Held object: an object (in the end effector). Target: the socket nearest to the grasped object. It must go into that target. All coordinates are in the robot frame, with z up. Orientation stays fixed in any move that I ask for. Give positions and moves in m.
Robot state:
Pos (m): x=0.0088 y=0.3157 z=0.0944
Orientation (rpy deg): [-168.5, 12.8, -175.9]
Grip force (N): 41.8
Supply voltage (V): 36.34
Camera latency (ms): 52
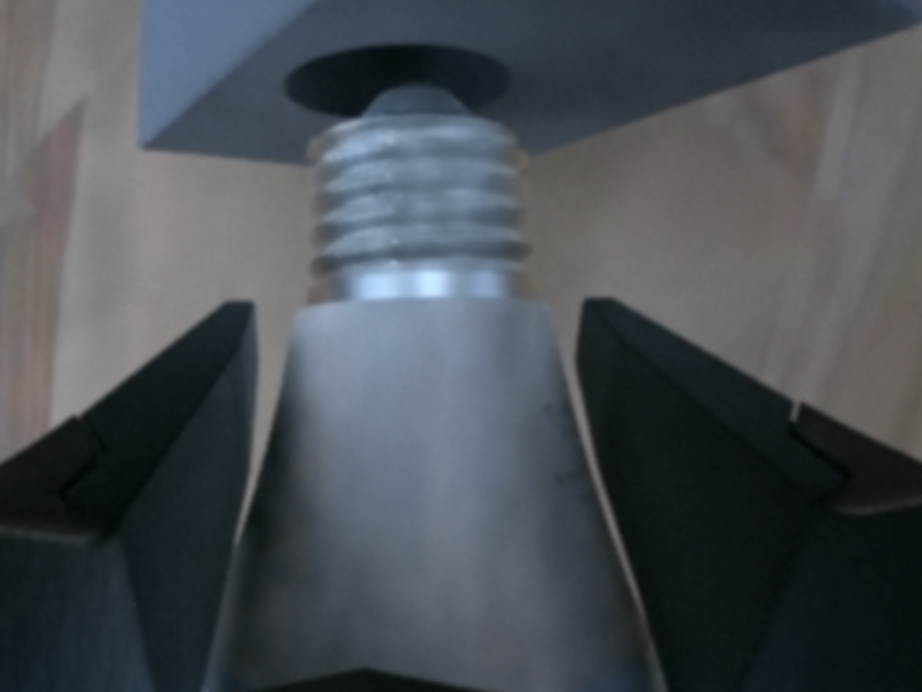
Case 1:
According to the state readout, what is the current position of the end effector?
x=0.0088 y=0.3157 z=0.0944
